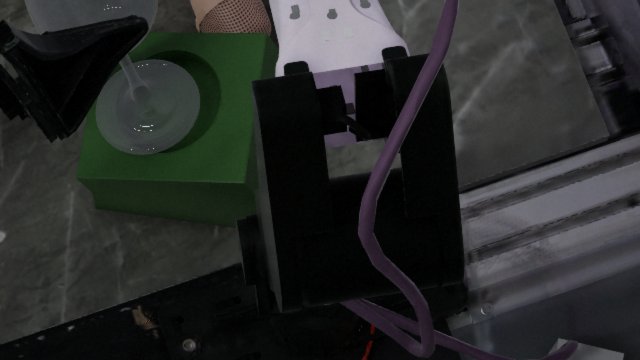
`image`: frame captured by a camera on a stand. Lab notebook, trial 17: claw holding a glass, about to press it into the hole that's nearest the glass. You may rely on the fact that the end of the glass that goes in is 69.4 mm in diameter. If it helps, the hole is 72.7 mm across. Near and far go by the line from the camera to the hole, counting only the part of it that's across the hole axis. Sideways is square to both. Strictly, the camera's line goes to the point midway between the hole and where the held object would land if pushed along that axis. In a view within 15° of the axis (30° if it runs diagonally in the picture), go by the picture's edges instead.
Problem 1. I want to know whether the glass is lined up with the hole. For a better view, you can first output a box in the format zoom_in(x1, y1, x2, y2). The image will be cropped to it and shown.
zoom_in(0, 0, 310, 310)
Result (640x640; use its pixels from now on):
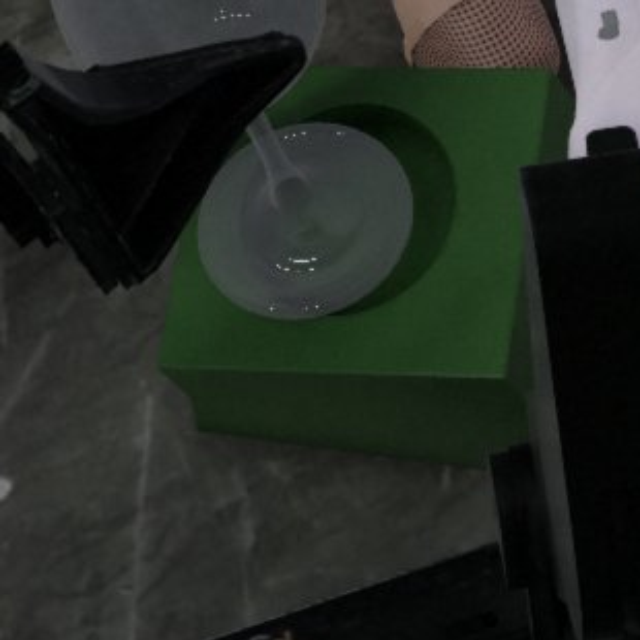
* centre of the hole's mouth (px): (347, 208)
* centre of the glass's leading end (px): (306, 223)
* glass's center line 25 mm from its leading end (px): (287, 185)
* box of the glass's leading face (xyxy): [201, 128, 413, 321]
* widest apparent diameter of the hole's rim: 229 px
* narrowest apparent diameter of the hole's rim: 197 px
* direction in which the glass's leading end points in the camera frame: [0.17, 0.45, 0.88]
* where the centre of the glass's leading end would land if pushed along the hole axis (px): (315, 233)
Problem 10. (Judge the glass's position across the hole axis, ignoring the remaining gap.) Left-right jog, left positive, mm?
-12.6 mm
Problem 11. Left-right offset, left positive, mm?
12.6 mm
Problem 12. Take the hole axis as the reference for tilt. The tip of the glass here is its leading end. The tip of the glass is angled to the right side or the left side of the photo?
It is angled to the left side.
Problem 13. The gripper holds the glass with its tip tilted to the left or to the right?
The tip is tilted to the left.
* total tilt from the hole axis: 9 deg
